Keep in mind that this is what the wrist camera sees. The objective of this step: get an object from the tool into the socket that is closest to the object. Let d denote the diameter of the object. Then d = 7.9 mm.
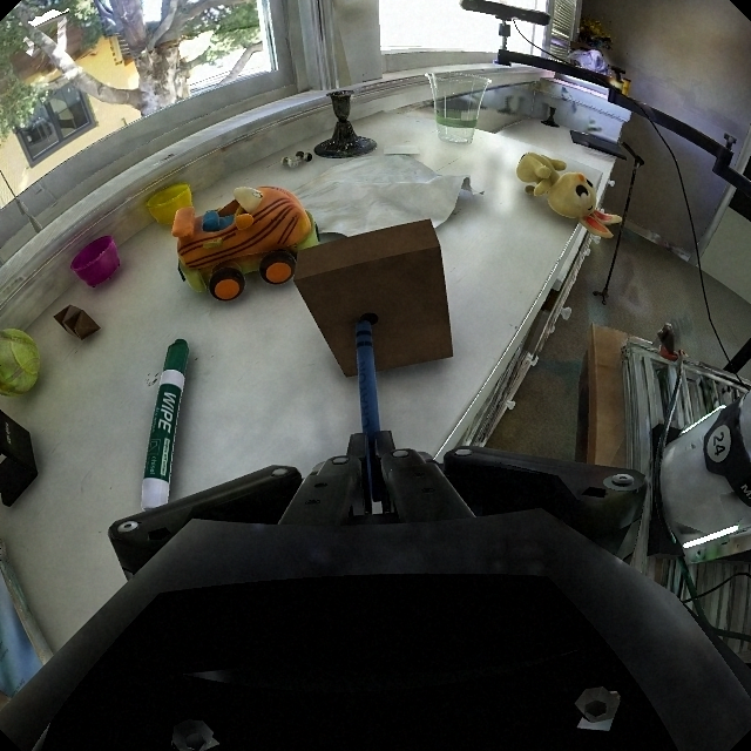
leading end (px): (362, 323)
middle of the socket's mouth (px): (369, 319)
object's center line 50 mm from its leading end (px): (370, 421)
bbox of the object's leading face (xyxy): [355, 319, 370, 327]
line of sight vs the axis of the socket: 46°
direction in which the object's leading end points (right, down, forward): [-0.08, -0.92, 0.38]
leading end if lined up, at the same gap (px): (369, 322)
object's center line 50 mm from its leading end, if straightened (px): (368, 412)
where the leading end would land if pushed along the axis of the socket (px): (362, 320)
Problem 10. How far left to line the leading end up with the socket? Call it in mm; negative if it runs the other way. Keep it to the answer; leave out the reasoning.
-3.4
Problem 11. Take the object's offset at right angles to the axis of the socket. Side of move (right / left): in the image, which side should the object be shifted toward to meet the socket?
Right
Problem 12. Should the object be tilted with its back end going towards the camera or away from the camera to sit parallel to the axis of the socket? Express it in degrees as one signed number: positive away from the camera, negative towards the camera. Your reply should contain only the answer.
-12
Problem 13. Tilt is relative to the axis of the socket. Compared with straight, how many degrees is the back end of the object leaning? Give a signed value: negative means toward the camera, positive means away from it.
+12°
